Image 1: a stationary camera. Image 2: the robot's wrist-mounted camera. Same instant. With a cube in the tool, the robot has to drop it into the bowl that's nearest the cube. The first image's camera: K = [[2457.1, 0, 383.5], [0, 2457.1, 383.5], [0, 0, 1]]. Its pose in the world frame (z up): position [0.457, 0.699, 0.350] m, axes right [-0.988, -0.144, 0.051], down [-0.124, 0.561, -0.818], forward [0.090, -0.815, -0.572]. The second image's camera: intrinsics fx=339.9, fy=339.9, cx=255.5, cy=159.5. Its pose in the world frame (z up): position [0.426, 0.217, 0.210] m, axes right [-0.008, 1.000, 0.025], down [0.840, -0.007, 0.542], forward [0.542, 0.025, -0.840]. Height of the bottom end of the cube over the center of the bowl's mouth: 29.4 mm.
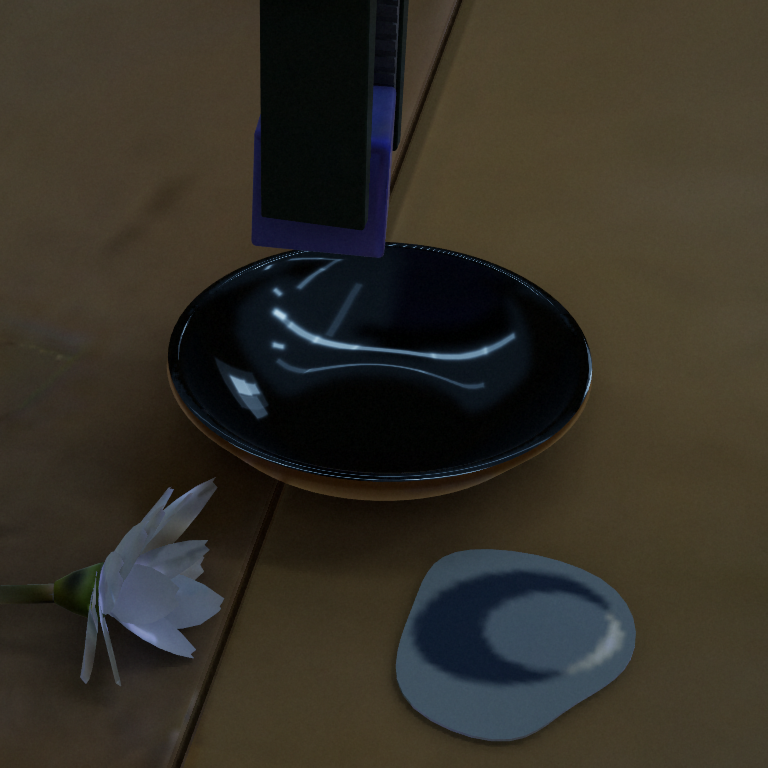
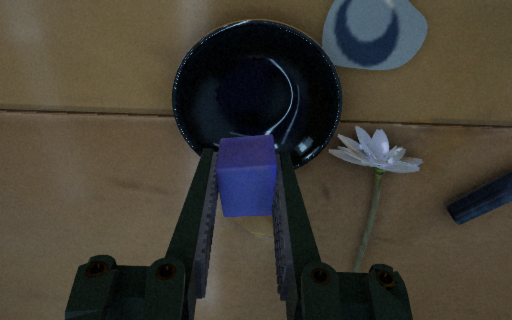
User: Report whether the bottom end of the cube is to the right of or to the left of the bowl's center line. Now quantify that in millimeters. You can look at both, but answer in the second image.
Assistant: 6.6 mm left
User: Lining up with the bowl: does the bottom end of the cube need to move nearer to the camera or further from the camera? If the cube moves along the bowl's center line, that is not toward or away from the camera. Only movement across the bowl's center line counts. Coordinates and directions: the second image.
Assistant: nearer
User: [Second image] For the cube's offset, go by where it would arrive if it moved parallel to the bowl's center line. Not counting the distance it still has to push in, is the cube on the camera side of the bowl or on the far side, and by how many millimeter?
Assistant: On the far side, 15.4 mm.
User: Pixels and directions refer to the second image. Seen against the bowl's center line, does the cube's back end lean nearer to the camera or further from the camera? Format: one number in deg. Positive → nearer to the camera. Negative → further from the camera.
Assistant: +0.1
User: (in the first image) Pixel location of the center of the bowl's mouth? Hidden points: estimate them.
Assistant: (380, 350)
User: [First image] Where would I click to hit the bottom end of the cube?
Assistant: (323, 222)
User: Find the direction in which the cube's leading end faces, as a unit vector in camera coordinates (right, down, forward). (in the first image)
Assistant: [-0.05, 0.82, 0.56]
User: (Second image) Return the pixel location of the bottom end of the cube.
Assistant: (248, 159)
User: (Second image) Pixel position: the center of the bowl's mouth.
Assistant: (257, 109)
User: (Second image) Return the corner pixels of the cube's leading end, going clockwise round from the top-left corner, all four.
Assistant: (220, 135), (273, 133), (273, 180), (225, 182)
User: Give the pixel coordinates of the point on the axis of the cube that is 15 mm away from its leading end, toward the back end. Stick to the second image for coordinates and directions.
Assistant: (247, 175)
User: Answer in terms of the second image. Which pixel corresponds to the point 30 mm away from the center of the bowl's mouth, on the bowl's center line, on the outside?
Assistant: (259, 134)
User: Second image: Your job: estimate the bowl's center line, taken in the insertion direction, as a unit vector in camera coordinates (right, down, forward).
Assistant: [-0.02, -0.54, 0.84]
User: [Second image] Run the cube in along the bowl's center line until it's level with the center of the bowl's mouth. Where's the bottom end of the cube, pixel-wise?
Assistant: (247, 133)
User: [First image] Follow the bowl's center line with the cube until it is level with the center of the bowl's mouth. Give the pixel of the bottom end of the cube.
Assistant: (319, 328)
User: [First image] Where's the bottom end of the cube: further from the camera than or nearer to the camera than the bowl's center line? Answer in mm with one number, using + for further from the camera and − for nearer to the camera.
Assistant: +8.0
